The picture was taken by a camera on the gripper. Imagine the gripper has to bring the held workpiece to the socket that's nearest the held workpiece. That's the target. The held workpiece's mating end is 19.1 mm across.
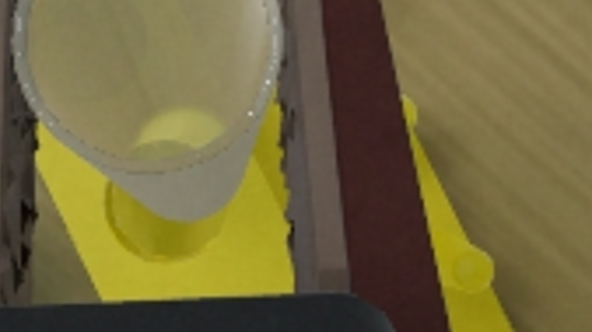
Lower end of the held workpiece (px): [186, 164]
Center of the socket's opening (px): [165, 201]
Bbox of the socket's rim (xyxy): [103, 140, 227, 264]
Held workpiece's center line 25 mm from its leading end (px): [183, 157]
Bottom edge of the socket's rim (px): [165, 264]
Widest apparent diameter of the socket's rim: 125 px
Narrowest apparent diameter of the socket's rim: 123 px
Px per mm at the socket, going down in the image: 5.7
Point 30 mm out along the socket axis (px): [158, 204]
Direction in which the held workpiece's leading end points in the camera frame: [0.04, 0.12, 0.99]

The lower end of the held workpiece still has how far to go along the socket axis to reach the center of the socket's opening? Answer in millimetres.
Hard to tell when looking along the axis: probably 6 to 43 mm. A side view would settle it.
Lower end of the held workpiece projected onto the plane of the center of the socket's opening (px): [188, 164]

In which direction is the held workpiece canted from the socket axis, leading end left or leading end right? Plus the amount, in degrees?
1° left

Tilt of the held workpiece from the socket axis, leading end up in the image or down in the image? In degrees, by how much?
2° down

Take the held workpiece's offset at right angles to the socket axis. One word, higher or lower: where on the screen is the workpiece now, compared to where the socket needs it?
higher

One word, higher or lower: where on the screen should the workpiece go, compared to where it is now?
lower
